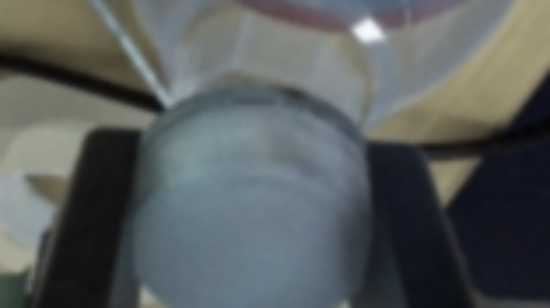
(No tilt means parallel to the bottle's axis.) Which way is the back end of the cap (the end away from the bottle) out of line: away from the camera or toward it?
Toward it
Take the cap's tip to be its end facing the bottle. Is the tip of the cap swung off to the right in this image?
No.
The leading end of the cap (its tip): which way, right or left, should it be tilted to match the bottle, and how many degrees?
Right, 11°
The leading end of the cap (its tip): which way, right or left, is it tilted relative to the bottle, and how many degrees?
Left, 11°
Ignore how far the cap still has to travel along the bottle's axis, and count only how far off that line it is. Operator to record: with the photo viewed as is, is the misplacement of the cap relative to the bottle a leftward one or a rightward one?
Rightward
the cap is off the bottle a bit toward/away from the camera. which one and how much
away, 3 mm
